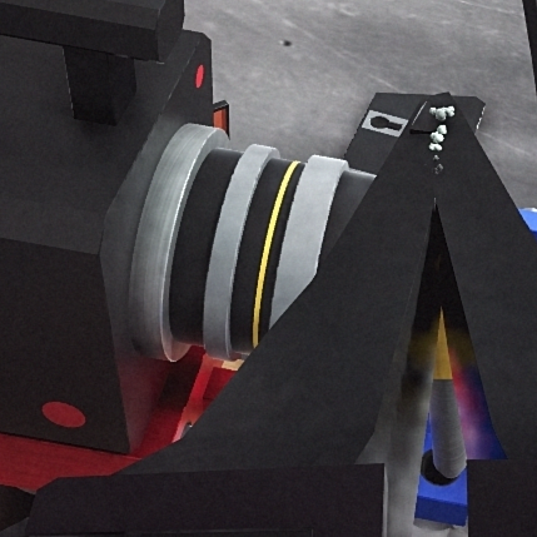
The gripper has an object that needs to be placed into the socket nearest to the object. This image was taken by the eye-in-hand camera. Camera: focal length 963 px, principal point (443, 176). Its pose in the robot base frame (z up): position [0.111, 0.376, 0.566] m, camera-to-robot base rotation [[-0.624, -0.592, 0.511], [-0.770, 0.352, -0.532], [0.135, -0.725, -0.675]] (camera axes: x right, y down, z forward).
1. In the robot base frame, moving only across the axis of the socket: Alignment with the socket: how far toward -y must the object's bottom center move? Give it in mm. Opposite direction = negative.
4.1
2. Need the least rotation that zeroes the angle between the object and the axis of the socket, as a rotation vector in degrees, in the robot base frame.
[12, -1, 0]
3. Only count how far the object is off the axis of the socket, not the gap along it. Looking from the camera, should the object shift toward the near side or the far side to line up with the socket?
Far side
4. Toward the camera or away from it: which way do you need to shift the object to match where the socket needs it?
Away
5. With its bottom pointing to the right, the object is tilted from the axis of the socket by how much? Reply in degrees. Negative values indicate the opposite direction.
7.7
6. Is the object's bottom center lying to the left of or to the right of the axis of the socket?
Right
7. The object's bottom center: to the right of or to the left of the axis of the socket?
Right
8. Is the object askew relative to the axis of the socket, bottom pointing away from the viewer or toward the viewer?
Away
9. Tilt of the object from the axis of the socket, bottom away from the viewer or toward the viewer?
Away
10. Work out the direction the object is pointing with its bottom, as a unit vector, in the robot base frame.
[-0.01, -0.20, -0.98]
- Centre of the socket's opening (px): (439, 467)
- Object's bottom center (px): (451, 469)
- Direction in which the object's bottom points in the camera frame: [0.03, 0.65, 0.76]
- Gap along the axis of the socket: 12.0 mm
